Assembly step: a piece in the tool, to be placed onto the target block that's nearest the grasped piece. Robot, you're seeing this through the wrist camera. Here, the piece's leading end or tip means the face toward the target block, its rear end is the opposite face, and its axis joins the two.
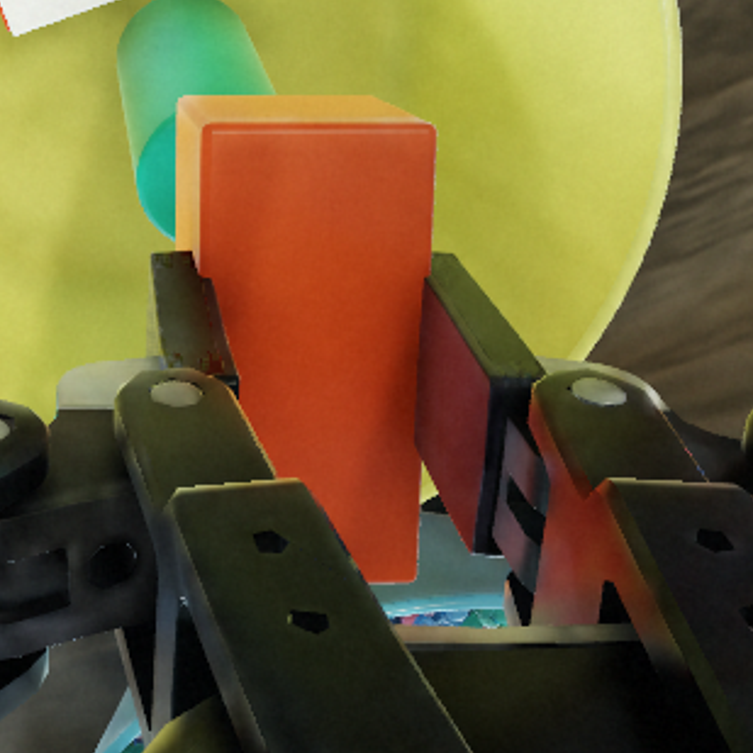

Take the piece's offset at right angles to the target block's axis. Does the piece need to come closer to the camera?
Yes.
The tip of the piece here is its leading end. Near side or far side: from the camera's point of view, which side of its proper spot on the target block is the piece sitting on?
Far side
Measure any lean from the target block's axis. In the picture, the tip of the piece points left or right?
left
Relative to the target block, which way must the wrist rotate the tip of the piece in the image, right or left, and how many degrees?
Right, 4.3 degrees
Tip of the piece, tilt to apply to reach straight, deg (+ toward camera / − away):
13.9°
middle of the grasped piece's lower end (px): [271, 296]
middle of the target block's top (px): [221, 178]
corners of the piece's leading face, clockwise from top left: [176, 94], [376, 94], [361, 488], [170, 489]
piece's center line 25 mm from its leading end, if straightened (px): [303, 394]
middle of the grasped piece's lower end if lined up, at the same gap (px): [248, 269]
